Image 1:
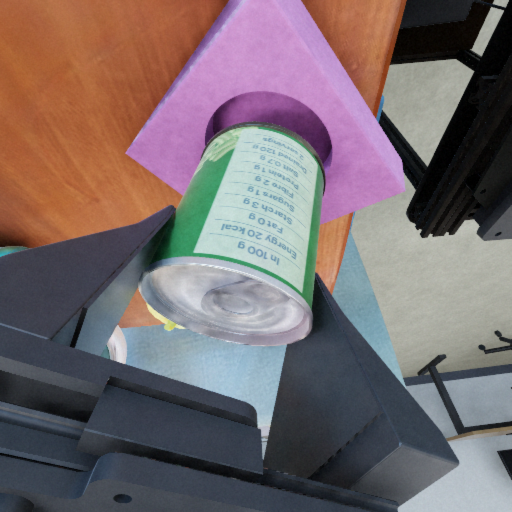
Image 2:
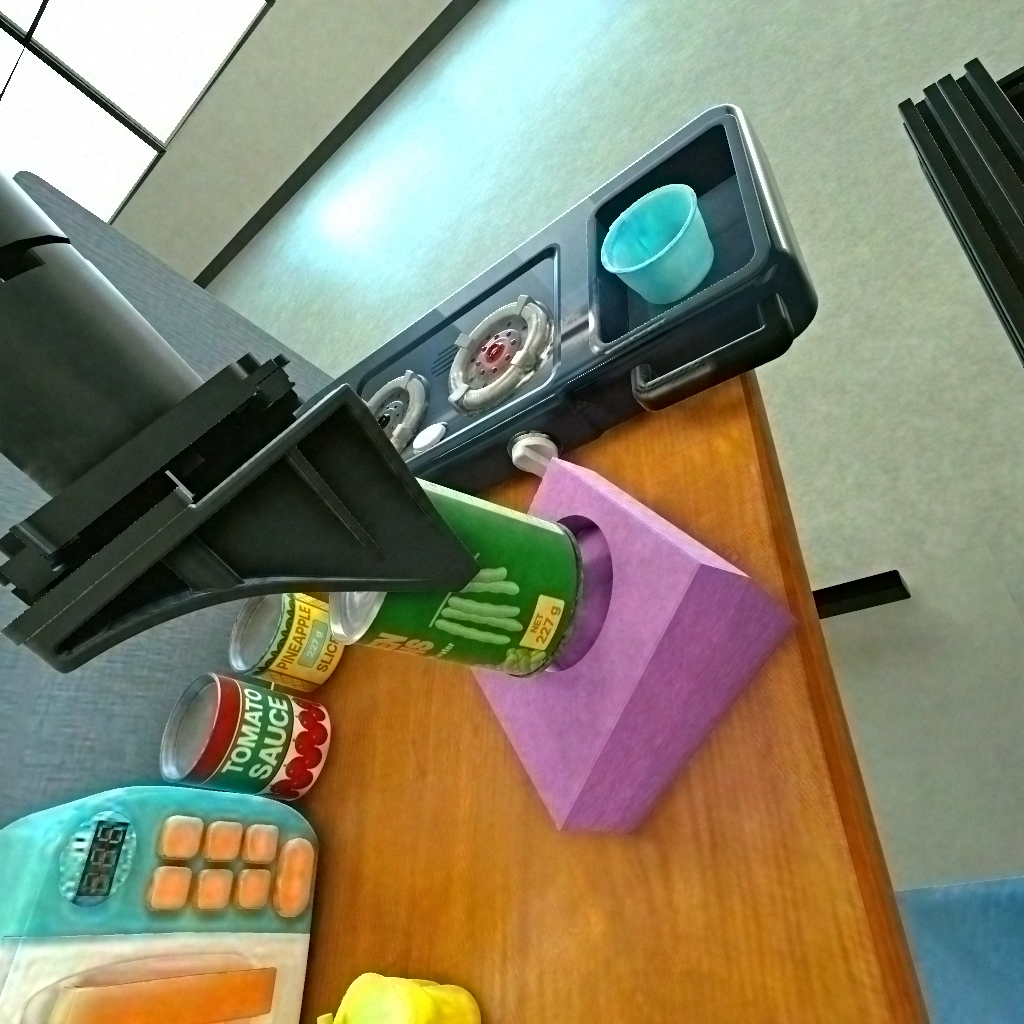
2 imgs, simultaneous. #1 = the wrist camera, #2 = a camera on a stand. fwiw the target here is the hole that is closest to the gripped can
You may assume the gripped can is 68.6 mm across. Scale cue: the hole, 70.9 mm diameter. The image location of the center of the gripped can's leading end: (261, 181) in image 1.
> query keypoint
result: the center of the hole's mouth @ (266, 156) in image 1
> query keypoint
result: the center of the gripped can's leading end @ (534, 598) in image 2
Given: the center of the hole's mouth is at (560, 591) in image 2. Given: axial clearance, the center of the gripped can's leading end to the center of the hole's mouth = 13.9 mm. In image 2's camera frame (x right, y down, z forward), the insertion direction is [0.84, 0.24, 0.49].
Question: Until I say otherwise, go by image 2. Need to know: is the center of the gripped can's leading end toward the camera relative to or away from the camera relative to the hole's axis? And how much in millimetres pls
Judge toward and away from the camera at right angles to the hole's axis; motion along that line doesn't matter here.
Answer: toward, 1.9 mm
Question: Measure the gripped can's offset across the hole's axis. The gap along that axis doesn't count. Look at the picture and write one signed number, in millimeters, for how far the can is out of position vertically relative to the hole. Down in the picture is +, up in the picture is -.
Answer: +5.3 mm
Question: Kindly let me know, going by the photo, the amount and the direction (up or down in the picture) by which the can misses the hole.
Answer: Down, 5.3 mm
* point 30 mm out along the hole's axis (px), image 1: (256, 194)
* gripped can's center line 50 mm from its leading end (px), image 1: (241, 253)
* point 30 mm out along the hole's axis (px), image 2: (504, 578)
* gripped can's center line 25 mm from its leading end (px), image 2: (485, 585)
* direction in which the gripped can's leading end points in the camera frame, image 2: [0.84, 0.28, 0.46]
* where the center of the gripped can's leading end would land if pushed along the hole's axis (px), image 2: (560, 603)
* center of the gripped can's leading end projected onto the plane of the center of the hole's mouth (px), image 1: (266, 164)
